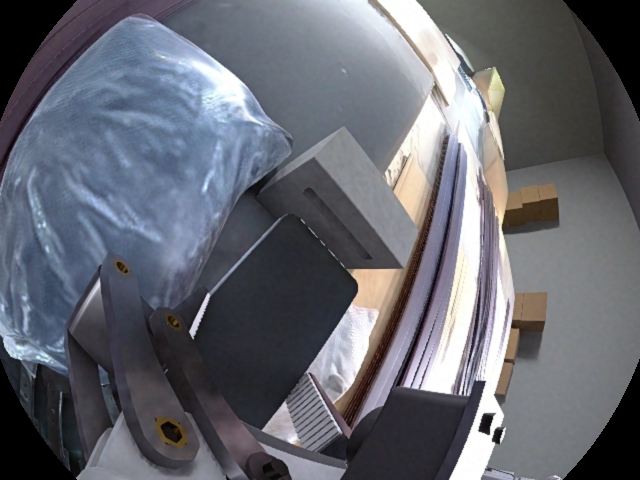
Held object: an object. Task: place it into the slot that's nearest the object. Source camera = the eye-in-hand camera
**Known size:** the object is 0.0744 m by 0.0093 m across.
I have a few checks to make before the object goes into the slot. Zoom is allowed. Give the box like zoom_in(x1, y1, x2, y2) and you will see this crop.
zoom_in(150, 100, 450, 400)
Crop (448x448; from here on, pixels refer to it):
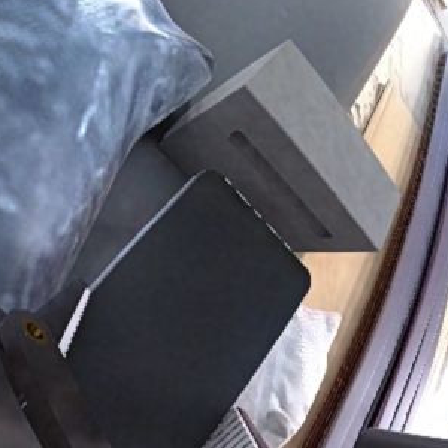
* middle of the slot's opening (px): (283, 190)
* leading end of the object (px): (263, 225)
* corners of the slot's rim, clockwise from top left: (224, 136), (239, 129), (334, 237), (318, 238)
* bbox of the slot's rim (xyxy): [224, 129, 334, 238]
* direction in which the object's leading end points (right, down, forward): [0.54, -0.67, 0.51]
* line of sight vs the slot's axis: 58.2 deg
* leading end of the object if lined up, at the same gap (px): (259, 227)
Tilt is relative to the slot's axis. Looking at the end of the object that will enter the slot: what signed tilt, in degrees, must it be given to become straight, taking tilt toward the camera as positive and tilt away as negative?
4.1°
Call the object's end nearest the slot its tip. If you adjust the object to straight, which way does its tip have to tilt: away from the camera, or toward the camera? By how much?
Toward the camera, 4.1 degrees
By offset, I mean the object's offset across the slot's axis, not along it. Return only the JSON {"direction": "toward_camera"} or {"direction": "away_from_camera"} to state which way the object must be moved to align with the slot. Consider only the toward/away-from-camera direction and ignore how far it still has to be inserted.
{"direction": "away_from_camera"}
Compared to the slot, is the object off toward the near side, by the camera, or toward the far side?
Toward the near side, 4 mm.
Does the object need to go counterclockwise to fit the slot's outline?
No
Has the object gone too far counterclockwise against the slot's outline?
Yes
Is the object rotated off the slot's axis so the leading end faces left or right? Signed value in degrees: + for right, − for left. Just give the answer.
4.6
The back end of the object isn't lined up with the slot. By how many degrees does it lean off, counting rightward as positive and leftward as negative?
-4.6°
